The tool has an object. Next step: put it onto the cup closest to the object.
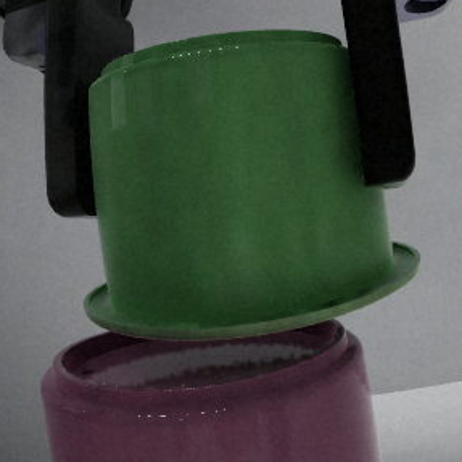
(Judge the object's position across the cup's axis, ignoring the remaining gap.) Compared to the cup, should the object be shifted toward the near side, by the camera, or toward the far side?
Toward the near side, 10.5 mm.
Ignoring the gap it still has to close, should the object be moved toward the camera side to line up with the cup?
Yes
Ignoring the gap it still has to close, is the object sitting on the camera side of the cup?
No
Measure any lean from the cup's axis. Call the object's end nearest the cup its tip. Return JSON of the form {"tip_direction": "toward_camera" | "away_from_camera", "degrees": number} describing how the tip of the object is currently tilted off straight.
{"tip_direction": "away_from_camera", "degrees": 5}
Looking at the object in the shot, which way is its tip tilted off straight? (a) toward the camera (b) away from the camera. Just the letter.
b
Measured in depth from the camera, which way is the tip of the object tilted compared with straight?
Away from the camera
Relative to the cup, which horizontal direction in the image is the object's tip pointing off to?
Right
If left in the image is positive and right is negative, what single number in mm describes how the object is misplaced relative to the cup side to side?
-9.5 mm
